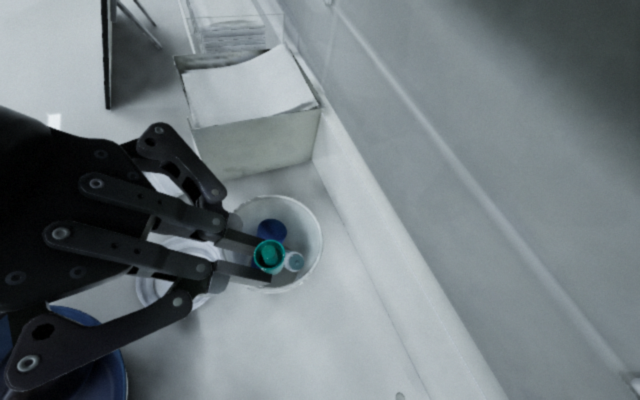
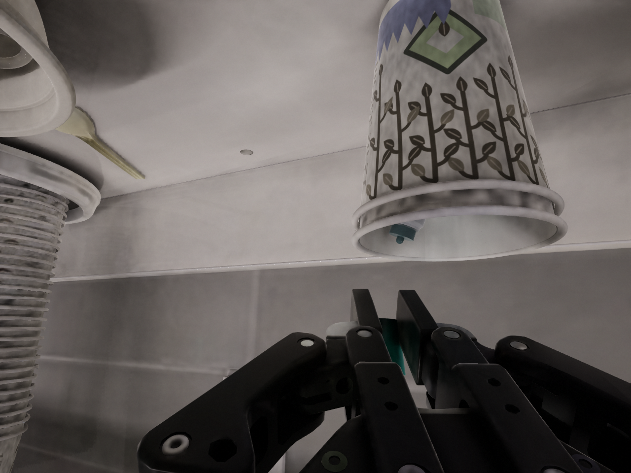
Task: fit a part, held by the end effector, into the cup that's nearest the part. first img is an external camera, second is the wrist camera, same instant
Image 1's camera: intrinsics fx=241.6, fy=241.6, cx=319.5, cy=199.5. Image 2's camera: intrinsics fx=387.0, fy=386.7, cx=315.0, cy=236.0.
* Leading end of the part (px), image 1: (272, 263)
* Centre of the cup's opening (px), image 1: (273, 238)
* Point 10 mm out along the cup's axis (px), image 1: (273, 234)
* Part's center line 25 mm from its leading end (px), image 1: (269, 253)
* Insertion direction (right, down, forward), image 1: [-0.16, 0.48, 0.86]
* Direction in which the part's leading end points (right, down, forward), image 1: [-0.08, 0.49, 0.87]
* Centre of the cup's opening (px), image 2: (450, 243)
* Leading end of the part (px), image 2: (381, 320)
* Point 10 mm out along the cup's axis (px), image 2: (451, 264)
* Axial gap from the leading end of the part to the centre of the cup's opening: 35.1 mm
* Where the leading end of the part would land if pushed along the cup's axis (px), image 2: (380, 243)
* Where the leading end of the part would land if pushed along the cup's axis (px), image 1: (273, 274)

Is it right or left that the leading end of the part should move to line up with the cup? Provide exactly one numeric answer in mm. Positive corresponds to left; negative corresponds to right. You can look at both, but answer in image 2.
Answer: -31.3

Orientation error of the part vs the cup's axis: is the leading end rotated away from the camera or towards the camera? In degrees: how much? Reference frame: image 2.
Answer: Away, 5 deg

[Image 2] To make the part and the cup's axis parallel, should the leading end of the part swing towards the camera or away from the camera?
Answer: Towards
